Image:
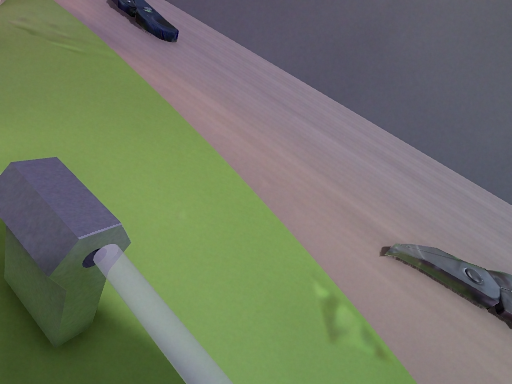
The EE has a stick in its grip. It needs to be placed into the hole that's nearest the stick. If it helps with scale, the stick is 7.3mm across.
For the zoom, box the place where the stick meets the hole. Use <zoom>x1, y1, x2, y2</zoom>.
<zoom>40, 200, 200, 360</zoom>
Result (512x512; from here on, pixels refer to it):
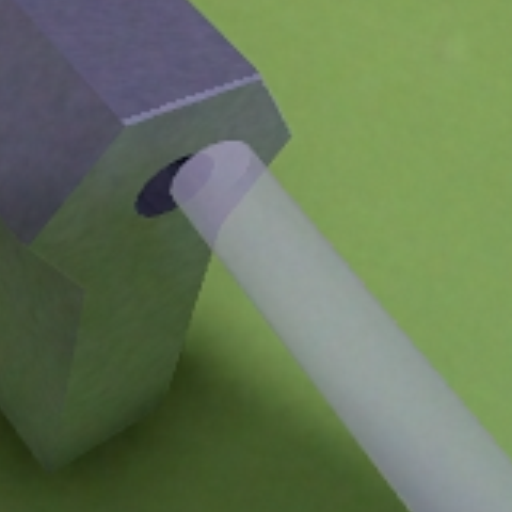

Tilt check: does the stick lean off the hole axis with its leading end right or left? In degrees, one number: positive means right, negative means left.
+3

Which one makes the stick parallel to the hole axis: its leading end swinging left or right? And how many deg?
3° left

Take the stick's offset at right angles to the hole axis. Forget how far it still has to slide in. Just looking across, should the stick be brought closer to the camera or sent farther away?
farther away

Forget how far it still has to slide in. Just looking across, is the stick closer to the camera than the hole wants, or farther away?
closer

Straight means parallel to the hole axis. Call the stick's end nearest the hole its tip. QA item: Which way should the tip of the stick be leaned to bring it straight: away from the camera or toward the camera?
The tip should be leaned 6° toward the camera.
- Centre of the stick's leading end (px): [212, 172]
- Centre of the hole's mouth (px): [175, 184]
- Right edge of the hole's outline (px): [212, 157]
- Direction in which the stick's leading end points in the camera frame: [-0.72, -0.56, 0.42]
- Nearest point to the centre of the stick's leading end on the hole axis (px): [210, 224]
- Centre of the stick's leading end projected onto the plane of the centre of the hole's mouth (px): [175, 131]
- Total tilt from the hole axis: 7°
